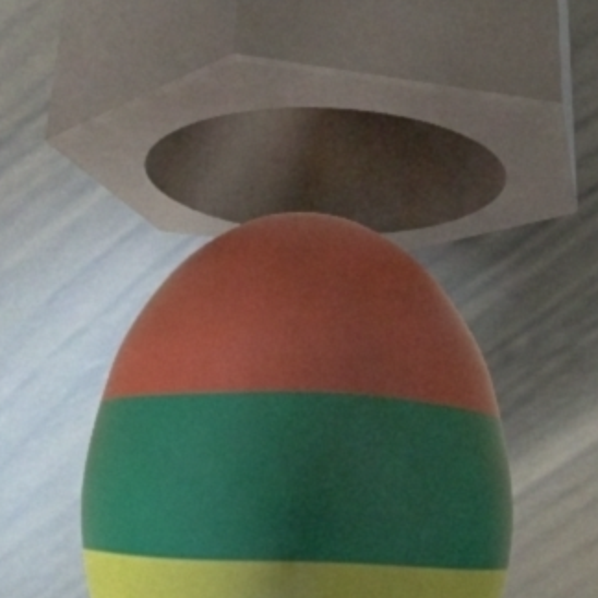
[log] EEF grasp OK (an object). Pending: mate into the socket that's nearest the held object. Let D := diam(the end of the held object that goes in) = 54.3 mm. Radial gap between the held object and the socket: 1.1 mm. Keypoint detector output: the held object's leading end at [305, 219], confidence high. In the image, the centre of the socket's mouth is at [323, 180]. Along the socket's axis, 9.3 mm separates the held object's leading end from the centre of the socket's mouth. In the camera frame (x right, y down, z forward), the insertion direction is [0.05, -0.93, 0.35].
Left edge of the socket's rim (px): [146, 173]
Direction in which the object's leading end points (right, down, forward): [0.04, -0.94, 0.34]
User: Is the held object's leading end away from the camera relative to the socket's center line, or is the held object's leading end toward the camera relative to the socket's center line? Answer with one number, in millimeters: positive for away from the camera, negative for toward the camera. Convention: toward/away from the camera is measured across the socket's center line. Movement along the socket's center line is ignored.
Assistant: -8.5
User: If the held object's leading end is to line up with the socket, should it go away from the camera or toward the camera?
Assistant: Away
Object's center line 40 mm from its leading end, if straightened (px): [292, 502]
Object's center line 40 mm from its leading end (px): [296, 502]
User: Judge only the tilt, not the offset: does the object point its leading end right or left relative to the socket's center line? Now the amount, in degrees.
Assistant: Left, 1°
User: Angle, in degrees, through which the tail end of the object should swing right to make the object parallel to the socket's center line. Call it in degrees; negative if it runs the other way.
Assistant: -1
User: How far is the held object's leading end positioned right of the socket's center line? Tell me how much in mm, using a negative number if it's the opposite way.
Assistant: -2.5
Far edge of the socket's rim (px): [320, 234]
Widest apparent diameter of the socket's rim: 361 px
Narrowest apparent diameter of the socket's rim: 127 px
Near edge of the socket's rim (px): [328, 107]
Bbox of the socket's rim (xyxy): [144, 107, 505, 234]
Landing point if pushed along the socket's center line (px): [308, 160]
